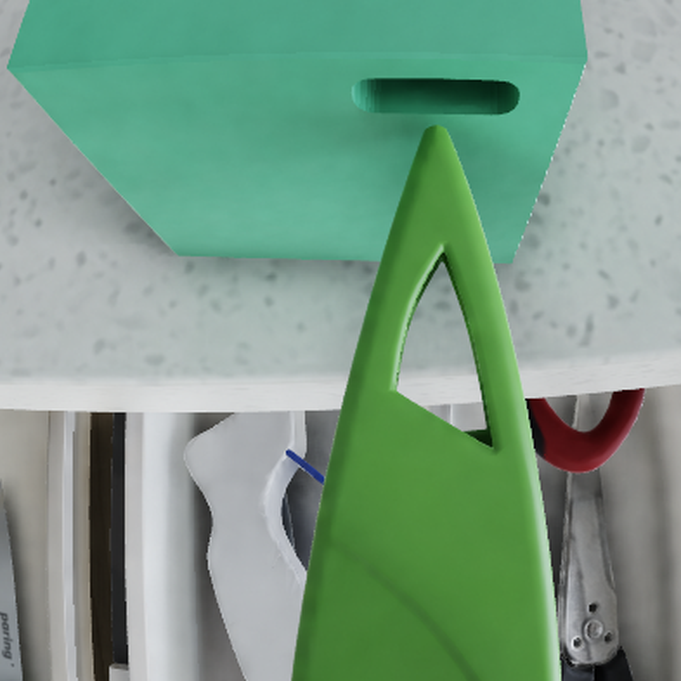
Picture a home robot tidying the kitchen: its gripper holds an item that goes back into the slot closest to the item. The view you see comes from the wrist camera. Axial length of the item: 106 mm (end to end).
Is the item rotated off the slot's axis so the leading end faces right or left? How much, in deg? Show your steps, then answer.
Leading end at (436, 133)
30 mm back along its center line: (427, 447)
If it were straight, that would be at (430, 446)
The difference has a component of 2.7 px left
At about 11.49 px/mm, that's 2.7 / 11.49 = 0.2 mm
Its tail end leans asin(0.2 / 30) = 0° that way
Answer: 0°
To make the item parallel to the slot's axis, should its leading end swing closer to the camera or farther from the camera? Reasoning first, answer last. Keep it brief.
If it were straight, the item would be seen about 61° from end-on
It's seen about 65° from end-on
Its tail end leans 65 - 61 = 4° farther from the camera, so its leading end points closer to the camera
Answer: farther
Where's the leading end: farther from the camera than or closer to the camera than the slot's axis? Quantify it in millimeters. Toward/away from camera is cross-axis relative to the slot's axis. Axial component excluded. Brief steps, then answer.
Leading end at (436, 133), slot at (435, 96)
Gap along the axis ≈ 1.3 mm
Pushed straight in, it lands at (436, 122)
Its miss has a component of 25.9 px farther from the camera
Scale that way ≈ 5.24 px/mm
Offset = 25.9 / 5.24 = 4.9 mm
Answer: 4.9 mm farther
